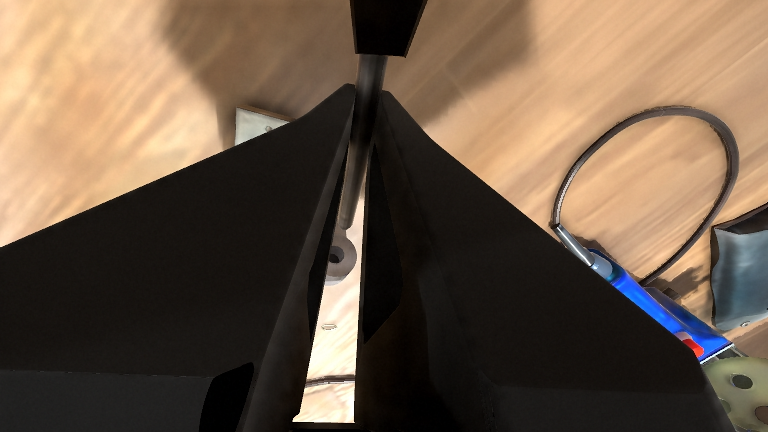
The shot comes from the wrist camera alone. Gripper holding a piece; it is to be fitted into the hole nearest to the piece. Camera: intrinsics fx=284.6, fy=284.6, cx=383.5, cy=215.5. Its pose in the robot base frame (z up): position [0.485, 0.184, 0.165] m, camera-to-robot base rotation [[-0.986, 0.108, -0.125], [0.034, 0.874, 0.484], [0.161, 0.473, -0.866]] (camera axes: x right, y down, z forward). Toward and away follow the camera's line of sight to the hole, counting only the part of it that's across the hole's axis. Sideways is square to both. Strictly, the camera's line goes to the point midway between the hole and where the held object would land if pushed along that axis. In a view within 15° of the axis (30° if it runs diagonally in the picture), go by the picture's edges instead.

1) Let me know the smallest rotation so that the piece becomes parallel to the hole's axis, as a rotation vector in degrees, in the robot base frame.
[-6, -3, -7]
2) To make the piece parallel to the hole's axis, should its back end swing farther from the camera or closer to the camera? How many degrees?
Closer, 1.0°
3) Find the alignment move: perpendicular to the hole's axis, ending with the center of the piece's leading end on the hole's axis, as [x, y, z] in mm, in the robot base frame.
[2.1, 4.3, 6.9]
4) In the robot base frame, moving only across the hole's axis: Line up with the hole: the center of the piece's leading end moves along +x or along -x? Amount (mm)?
+x, 2 mm
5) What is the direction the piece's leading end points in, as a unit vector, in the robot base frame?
[0.14, 0.86, -0.49]
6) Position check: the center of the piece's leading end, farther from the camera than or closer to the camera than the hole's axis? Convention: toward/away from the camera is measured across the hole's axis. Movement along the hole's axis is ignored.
Farther
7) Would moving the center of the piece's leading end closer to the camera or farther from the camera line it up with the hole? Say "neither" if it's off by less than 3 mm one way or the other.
Closer
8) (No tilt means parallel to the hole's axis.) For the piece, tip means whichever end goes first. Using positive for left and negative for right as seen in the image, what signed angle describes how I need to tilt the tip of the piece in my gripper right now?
10.0°
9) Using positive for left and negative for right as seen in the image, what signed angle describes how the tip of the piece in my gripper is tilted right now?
-10.0°
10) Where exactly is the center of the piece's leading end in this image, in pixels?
x=344, y=228
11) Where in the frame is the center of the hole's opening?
x=335, y=254
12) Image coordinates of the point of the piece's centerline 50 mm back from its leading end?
x=356, y=148
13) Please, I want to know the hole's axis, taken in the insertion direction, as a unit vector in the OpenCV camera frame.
[-0.34, 0.44, 0.83]
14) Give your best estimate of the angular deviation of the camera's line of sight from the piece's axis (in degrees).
30.1°
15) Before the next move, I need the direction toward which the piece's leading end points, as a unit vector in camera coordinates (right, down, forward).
[-0.19, 0.53, 0.83]
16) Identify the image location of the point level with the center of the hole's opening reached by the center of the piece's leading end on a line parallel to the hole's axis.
x=338, y=238
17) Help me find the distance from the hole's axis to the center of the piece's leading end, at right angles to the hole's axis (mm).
8 mm
